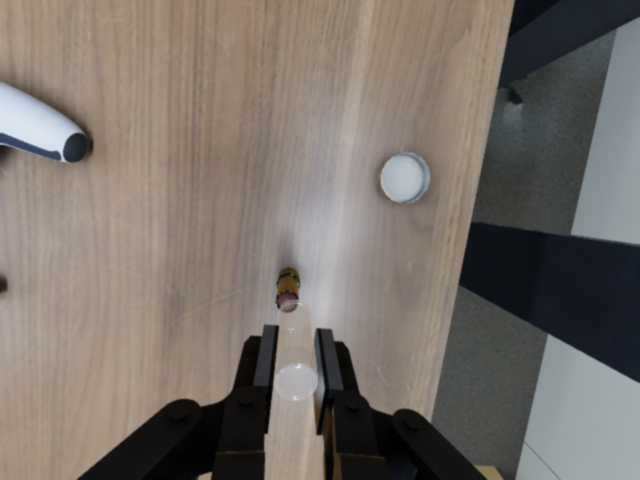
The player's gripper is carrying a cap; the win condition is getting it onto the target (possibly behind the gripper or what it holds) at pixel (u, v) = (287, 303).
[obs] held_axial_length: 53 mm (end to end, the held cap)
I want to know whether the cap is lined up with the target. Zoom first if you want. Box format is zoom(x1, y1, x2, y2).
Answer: zoom(250, 270, 350, 370)
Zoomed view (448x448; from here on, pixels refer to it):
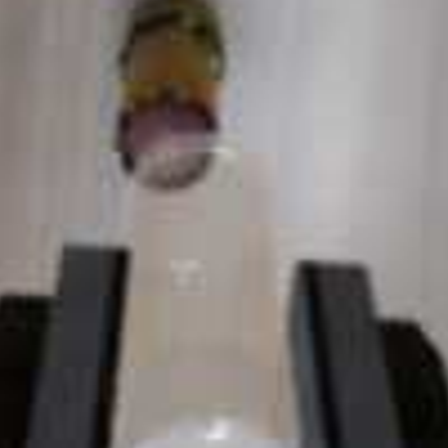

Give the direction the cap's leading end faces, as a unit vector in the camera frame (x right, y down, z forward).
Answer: [-0.09, -0.28, 0.96]

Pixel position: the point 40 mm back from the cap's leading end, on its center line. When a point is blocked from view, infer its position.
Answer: [204, 413]

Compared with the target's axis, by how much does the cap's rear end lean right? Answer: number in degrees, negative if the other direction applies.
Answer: 1

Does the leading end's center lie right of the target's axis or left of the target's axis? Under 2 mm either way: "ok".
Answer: right

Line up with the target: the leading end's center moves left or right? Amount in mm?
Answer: left, 4.4 mm

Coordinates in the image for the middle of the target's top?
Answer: [166, 149]

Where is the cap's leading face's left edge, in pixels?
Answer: [123, 201]

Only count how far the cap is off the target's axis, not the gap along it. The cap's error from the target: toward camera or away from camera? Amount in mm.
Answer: Toward camera, 2.9 mm.

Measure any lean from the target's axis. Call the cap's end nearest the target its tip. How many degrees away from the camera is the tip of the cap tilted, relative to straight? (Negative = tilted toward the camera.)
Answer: -8°

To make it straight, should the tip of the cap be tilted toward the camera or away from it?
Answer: The tip should be tilted 8° away from the camera.

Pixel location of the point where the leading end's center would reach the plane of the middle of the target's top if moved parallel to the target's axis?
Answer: [198, 130]

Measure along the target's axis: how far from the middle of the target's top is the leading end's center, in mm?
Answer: 26.8 mm

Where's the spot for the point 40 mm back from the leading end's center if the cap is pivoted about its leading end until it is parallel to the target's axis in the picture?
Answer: [199, 360]
